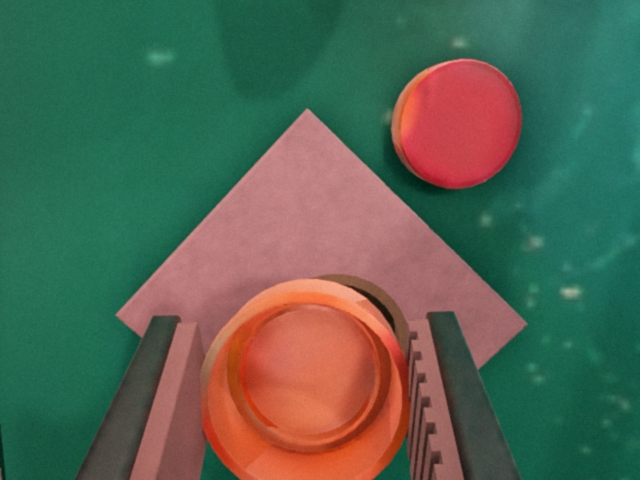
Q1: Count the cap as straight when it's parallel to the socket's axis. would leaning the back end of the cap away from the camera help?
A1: yes

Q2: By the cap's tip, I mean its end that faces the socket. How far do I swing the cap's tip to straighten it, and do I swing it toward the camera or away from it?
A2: 9°, toward the camera

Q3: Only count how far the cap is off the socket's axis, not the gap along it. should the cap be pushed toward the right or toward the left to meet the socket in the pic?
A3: toward the right

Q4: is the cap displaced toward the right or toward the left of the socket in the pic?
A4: toward the left

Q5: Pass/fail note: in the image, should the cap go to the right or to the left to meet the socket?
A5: To the right

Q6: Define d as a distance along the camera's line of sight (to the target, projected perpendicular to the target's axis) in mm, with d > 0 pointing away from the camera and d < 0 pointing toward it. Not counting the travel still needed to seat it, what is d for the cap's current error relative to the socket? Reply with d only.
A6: -15.0

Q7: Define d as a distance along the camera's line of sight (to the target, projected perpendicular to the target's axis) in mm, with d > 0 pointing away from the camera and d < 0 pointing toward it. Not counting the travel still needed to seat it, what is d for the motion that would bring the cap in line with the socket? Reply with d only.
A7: 15.0
